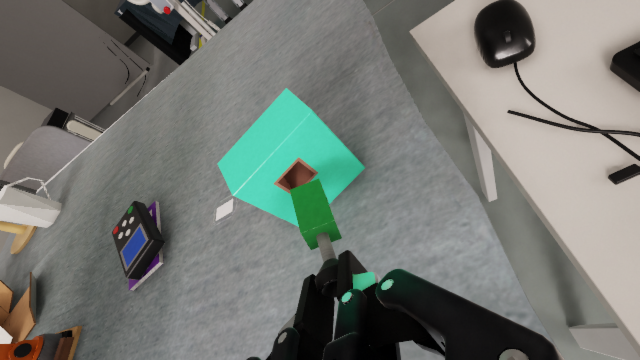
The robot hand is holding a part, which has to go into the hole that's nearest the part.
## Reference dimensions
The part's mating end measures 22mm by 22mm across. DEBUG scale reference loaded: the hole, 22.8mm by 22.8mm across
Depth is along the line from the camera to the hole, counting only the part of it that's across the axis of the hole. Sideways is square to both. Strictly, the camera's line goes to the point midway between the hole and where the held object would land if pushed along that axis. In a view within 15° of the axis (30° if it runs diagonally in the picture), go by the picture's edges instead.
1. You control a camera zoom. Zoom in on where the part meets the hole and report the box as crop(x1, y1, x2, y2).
crop(220, 120, 430, 330)
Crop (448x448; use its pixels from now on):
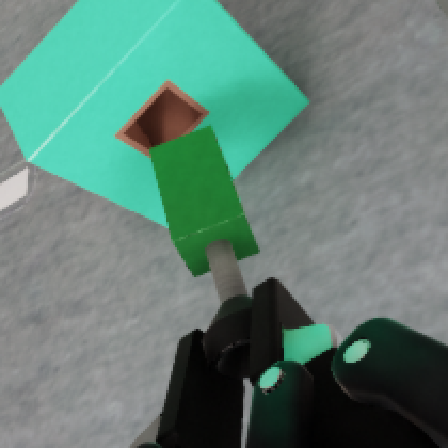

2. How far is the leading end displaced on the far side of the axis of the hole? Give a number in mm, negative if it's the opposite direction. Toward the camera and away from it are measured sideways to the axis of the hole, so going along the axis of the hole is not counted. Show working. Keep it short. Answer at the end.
Leading end at (189, 156), hole at (163, 123)
Gap along the axis ≈ 21.4 mm
Pushed straight in, it lands at (161, 121)
Its miss has a component of 3.5 px to the near side
Scale that way ≈ 1.92 px/mm
Offset = 3.5 / 1.92 = 1.8 mm
=> -1.8

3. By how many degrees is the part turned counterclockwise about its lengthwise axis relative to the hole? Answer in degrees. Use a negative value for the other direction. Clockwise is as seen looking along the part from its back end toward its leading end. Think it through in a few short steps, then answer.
Across its leading end, its midline runs from (159, 168) to (219, 145)
Matched to the hole, that would run from (164, 174) to (214, 138)
So it's rolled about 20° clockwise
=> -20

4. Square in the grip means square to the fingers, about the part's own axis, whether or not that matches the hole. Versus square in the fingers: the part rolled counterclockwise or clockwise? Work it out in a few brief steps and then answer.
Across its leading end, its midline runs from (159, 168) to (219, 145)
Square in the fingers, that would run from (164, 174) to (214, 138)
So it's rolled about 20° clockwise
=> clockwise

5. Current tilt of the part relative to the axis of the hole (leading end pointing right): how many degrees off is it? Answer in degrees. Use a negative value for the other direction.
15

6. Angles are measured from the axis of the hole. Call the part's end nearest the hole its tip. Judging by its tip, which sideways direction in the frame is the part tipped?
Right
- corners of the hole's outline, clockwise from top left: (167, 87), (202, 114), (160, 157), (122, 133)
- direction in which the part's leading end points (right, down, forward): [-0.25, -0.67, 0.70]
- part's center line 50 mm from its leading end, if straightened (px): (271, 263)
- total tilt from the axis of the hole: 15 degrees
